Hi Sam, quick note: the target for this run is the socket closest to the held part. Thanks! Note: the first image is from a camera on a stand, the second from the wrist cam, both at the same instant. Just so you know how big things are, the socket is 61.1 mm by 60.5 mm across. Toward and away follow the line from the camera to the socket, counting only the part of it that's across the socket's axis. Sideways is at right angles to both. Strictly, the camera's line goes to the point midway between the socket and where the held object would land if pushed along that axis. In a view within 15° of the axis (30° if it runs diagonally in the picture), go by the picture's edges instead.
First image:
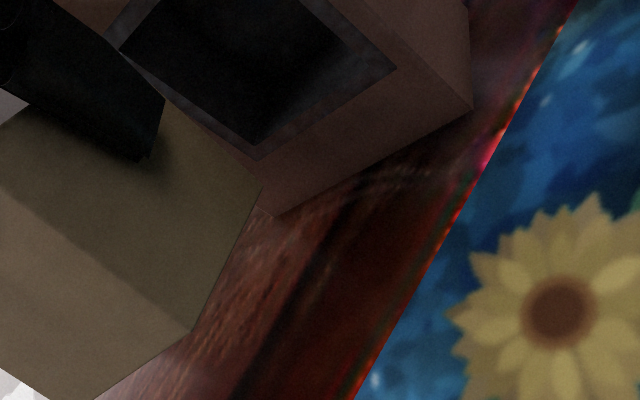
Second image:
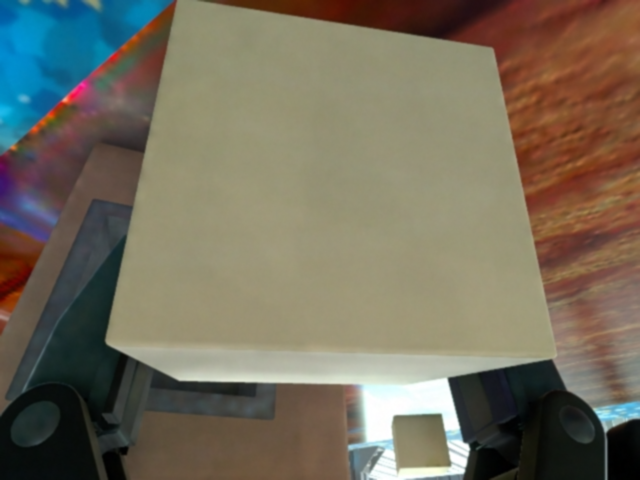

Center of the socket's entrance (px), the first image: [240, 58]
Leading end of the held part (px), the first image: [139, 174]
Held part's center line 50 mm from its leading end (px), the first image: [50, 279]
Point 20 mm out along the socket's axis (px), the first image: [227, 98]
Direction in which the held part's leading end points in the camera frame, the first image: [0.18, -0.56, 0.80]
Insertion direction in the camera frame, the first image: [0.13, -0.79, 0.60]
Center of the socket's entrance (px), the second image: [176, 299]
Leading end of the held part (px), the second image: [299, 275]
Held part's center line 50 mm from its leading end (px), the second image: [334, 190]
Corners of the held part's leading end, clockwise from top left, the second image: [205, 177], [392, 194], [405, 385], [177, 380]
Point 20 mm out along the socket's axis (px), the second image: [181, 269]
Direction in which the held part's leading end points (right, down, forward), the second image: [-0.17, 0.38, 0.91]
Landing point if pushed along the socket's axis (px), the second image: [267, 329]
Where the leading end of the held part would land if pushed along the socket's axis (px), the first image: [173, 94]

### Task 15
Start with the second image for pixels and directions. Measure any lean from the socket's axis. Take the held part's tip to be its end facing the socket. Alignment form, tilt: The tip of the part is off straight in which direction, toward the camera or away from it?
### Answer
The tip is off straight by 16° away from the camera.

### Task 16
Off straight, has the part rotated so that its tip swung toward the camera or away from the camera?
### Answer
Away from the camera

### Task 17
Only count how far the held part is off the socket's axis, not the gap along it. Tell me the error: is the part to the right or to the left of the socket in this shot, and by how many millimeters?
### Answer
To the right, 33.4 millimeters

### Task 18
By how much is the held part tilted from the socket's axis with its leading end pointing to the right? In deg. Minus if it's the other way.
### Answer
7

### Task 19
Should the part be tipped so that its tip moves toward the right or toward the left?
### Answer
Its tip should move toward the left.

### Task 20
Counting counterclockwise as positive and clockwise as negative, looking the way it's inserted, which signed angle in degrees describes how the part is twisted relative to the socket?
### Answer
2°

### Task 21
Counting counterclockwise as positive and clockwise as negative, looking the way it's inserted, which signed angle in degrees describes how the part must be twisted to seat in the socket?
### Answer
-2°

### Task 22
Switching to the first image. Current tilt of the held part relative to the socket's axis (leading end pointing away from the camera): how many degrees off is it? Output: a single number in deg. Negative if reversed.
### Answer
14
